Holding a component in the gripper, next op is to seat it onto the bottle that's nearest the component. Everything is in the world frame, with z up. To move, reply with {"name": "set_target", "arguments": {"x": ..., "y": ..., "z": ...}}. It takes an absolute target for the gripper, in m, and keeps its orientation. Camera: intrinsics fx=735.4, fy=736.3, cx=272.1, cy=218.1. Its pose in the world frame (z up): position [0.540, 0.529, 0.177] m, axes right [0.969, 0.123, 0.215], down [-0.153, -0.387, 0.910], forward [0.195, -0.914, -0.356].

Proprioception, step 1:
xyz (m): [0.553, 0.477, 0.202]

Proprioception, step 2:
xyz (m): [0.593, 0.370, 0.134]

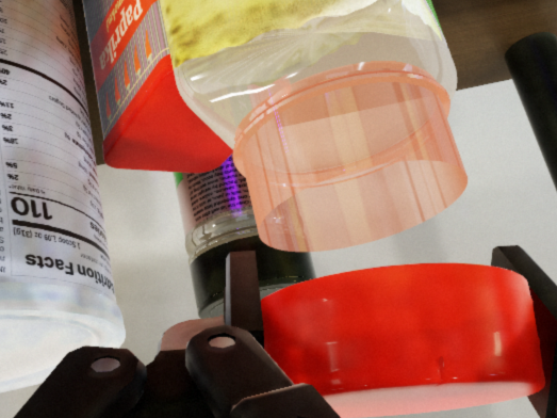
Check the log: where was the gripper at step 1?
[0.553, 0.477, 0.202]
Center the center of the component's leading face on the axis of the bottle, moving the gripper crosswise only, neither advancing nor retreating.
{"name": "set_target", "arguments": {"x": 0.596, "y": 0.362, "z": 0.134}}
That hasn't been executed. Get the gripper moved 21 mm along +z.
{"name": "set_target", "arguments": {"x": 0.593, "y": 0.370, "z": 0.155}}
